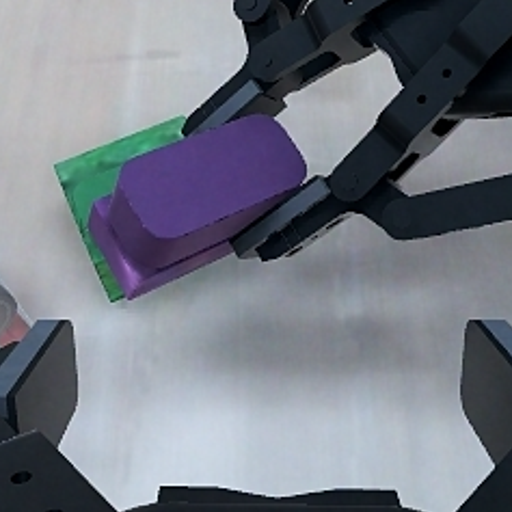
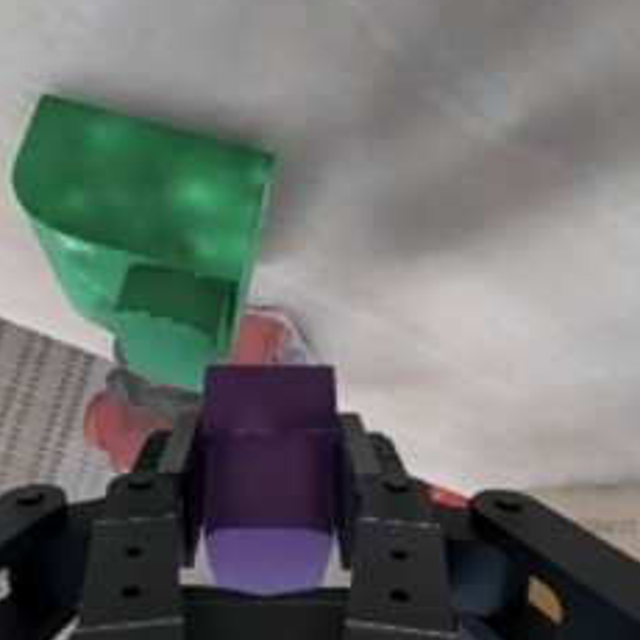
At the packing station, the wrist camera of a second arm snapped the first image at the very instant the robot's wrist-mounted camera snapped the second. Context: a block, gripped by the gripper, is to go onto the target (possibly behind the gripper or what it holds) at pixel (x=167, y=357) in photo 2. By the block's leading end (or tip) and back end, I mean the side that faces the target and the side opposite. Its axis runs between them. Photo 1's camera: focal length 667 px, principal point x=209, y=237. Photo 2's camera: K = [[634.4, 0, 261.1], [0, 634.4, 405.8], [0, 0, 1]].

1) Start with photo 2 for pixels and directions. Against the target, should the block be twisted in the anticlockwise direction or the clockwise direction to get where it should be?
clockwise

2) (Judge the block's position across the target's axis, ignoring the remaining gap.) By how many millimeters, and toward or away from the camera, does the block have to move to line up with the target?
5.4 mm away from the camera.

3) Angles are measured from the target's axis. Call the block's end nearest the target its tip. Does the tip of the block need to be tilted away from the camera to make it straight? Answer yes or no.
no

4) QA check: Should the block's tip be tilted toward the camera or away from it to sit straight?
The tip should be tilted 17° toward the camera.

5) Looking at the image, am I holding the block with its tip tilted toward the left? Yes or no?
Yes

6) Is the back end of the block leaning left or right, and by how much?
Right, 10°

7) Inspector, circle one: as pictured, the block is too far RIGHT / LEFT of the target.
Right
